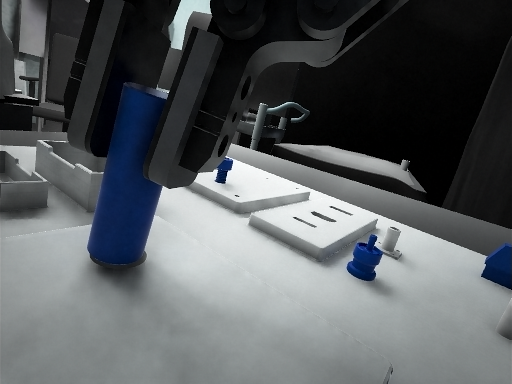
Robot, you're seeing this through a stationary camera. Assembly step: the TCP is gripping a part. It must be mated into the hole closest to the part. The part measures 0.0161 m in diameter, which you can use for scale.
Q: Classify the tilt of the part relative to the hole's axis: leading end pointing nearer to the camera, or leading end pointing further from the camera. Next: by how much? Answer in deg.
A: further, 5°

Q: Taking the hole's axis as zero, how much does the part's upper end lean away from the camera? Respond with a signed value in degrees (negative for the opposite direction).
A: -5

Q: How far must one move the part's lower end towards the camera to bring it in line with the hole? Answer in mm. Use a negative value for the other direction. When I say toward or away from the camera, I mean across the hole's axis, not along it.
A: -3

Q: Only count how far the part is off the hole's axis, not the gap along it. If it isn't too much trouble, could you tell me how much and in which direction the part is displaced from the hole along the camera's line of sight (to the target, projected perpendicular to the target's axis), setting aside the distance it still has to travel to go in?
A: 3 mm toward the camera

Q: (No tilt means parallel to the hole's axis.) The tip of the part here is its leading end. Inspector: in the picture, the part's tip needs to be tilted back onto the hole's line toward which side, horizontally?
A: Right
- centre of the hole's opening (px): (119, 254)
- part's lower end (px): (116, 249)
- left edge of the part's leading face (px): (87, 246)
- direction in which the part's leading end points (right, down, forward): [-0.35, 0.89, 0.29]
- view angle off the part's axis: 56°
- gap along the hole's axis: 3 mm
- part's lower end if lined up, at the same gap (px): (120, 244)
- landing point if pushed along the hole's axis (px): (114, 259)
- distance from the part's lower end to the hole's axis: 4 mm
